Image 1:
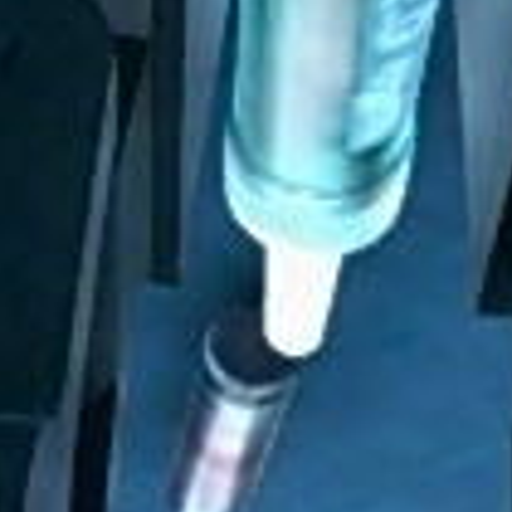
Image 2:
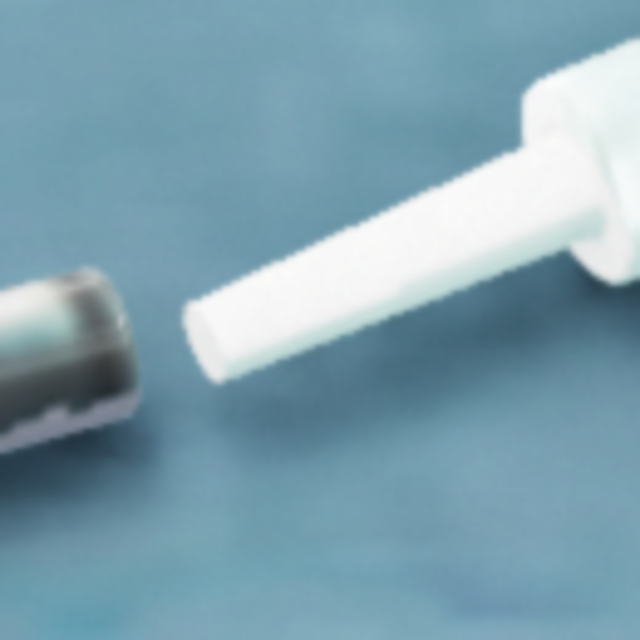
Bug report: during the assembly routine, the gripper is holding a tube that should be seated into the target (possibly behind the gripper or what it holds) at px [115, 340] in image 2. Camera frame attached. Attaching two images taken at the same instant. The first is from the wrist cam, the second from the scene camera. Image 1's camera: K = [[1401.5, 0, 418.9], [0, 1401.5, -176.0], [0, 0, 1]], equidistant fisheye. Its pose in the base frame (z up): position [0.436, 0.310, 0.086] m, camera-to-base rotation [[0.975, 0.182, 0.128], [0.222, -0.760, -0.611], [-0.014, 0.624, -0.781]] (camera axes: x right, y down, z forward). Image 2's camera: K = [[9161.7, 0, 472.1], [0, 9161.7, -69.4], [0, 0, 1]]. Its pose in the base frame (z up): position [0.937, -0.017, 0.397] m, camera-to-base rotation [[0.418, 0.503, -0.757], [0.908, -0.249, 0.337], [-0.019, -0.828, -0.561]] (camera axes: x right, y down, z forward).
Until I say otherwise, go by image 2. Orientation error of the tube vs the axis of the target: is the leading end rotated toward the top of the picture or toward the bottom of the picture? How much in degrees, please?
7 deg down
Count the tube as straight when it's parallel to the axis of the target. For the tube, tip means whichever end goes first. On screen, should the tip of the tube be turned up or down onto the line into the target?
up
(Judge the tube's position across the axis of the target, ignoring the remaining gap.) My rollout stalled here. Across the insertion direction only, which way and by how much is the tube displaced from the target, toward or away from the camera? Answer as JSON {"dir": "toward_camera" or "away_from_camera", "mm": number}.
{"dir": "toward_camera", "mm": 2.8}
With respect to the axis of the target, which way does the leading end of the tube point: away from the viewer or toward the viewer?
toward
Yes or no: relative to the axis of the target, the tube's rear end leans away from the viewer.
yes
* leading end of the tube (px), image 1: (293, 330)
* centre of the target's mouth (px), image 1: (255, 347)
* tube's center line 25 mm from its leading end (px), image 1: (309, 214)
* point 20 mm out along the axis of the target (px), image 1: (285, 252)
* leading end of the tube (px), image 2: (204, 343)
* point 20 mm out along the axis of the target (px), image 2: (373, 269)
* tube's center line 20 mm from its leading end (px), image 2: (447, 239)
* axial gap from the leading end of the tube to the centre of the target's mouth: 5.5 mm
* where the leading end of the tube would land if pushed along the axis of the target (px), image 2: (132, 363)
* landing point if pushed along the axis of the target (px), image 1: (285, 354)
